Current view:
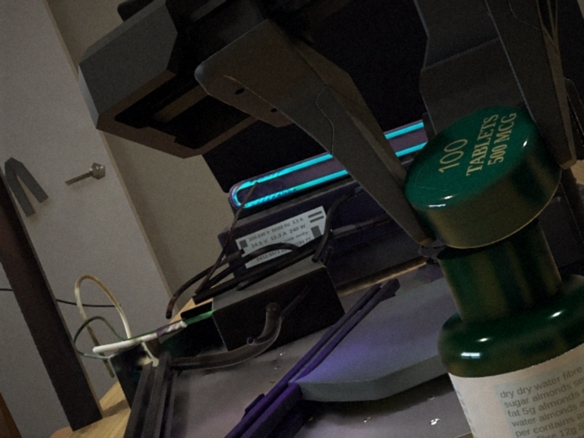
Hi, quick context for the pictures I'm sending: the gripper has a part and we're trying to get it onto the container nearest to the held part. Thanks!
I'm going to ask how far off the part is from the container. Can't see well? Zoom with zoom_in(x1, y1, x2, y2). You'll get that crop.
zoom_in(364, 80, 584, 300)
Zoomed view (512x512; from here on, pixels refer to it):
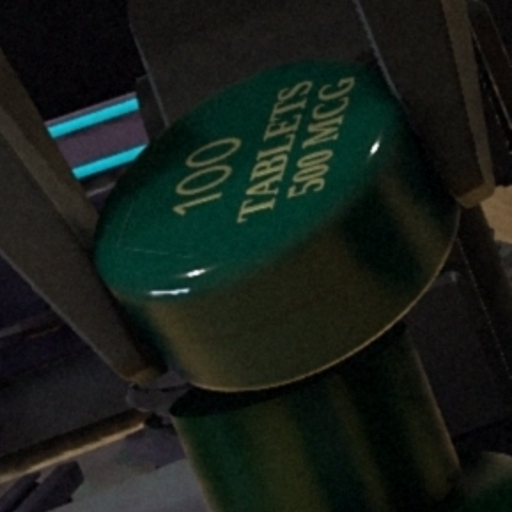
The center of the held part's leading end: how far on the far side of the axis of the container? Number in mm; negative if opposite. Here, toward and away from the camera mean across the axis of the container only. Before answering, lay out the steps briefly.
Leading end at (307, 273), container at (286, 368)
Gap along the axis ≈ 11.7 mm
Pushed straight on, it lands at (342, 363)
Its miss has a component of 15.0 px to the near side
Scale that way ≈ 1.57 px/mm
Offset = 15.0 / 1.57 = 9.6 mm
Answer: -9.6
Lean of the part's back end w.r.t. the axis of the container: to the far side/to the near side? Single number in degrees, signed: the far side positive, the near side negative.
-24
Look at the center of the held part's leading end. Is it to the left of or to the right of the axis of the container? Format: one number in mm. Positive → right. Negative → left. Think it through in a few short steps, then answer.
Leading end at (307, 273), container at (286, 368)
Gap along the axis ≈ 11.7 mm
Pushed straight on, it lands at (342, 363)
Its miss has a component of 54.3 px right
Scale that way ≈ 8.34 px/mm
Offset = 54.3 / 8.34 = 6.5 mm
Answer: 6.5
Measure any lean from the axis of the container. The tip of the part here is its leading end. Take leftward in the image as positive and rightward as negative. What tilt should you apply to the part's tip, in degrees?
11°
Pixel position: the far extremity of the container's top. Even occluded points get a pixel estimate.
(279, 346)
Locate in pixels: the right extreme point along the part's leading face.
(456, 188)
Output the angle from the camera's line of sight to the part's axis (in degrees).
58 deg
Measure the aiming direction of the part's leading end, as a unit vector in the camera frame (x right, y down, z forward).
[0.57, 0.69, 0.44]
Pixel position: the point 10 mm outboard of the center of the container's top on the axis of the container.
(257, 294)
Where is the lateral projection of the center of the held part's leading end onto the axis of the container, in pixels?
(252, 281)
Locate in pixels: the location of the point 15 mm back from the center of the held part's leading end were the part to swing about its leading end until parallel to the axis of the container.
(262, 157)
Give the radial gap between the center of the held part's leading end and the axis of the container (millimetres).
11.6 mm
